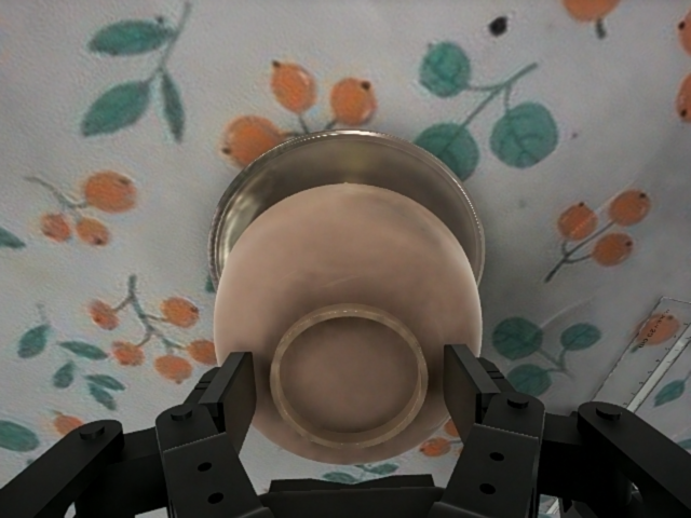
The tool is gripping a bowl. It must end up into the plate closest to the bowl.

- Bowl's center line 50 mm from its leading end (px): (348, 369)
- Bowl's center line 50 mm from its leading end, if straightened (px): (349, 394)
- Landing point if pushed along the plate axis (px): (346, 279)
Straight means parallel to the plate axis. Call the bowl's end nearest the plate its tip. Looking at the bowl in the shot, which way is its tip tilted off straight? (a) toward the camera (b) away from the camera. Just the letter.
b
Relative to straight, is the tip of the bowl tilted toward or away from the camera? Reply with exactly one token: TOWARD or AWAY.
AWAY
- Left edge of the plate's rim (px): (216, 272)
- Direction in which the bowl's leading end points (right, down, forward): [0.00, -0.28, 0.96]
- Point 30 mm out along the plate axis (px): (347, 303)
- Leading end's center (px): (347, 312)
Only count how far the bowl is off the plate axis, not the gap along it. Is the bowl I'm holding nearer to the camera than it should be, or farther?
It's farther than it should be.
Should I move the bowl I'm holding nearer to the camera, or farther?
I should move it nearer.
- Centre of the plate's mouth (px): (346, 269)
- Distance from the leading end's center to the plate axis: 6.0 mm
